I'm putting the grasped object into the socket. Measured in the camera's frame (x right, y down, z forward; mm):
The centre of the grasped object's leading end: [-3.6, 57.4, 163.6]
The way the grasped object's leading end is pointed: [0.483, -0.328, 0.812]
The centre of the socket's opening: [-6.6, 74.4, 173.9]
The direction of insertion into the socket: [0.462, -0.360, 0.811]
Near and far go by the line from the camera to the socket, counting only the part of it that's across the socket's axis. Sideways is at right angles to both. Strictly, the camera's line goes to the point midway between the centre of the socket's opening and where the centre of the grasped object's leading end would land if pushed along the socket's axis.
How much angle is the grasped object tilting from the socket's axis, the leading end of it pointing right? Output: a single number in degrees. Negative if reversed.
2.0

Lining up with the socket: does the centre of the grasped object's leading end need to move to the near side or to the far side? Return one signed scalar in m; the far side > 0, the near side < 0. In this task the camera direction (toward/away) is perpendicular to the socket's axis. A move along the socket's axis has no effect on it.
0.019

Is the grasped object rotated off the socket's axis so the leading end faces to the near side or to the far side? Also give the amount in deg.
Far side, 0.9°
